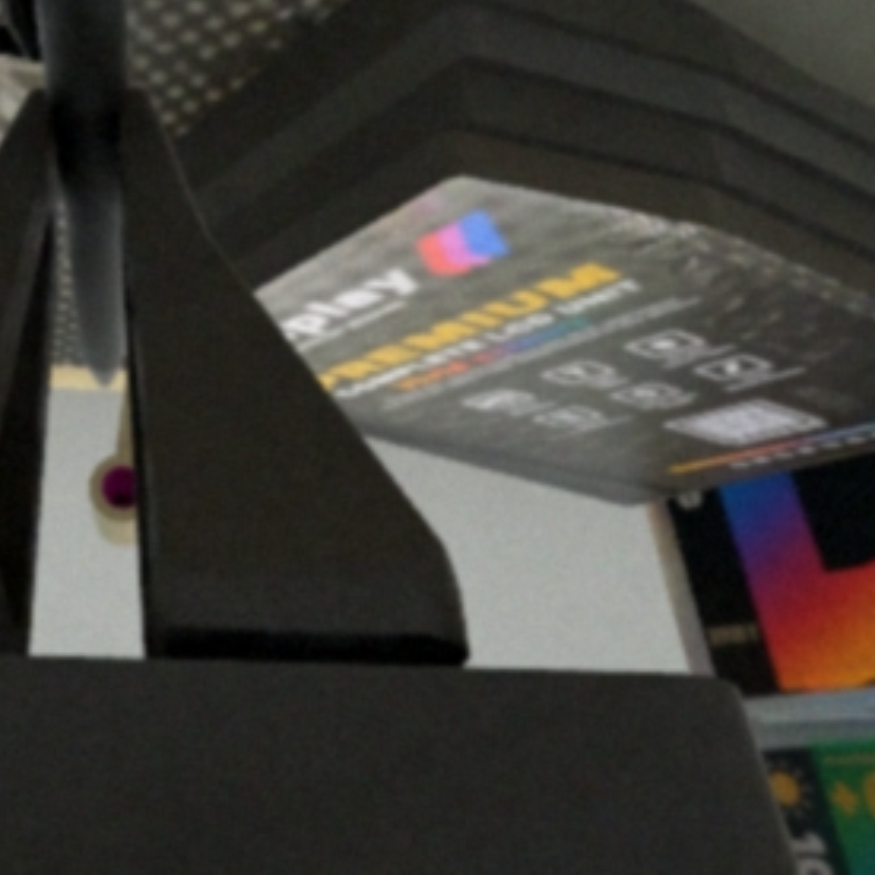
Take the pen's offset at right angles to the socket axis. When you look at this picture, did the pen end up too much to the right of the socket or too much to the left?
left
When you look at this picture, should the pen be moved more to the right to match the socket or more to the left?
right
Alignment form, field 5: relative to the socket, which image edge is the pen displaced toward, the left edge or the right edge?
Left edge
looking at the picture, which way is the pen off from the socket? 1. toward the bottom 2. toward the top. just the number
1
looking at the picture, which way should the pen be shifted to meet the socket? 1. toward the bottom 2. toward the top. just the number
2
